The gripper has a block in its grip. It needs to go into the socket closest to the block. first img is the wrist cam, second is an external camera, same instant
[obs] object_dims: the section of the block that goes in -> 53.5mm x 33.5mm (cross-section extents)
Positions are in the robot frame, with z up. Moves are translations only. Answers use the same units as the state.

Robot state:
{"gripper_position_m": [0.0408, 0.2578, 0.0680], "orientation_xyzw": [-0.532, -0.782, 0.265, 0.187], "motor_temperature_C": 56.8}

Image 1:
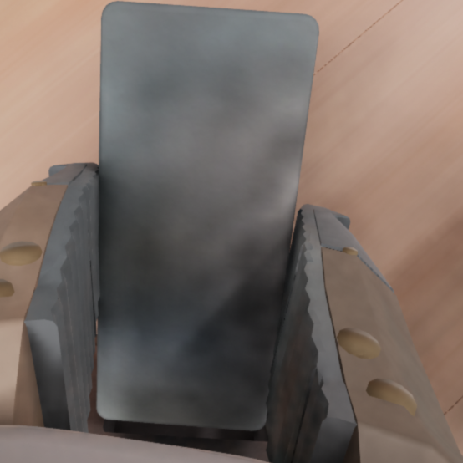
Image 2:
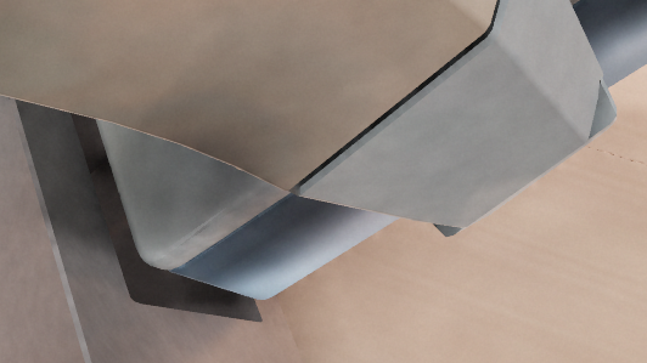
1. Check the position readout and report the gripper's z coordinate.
0.0680 m
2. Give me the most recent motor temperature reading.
56.8 C
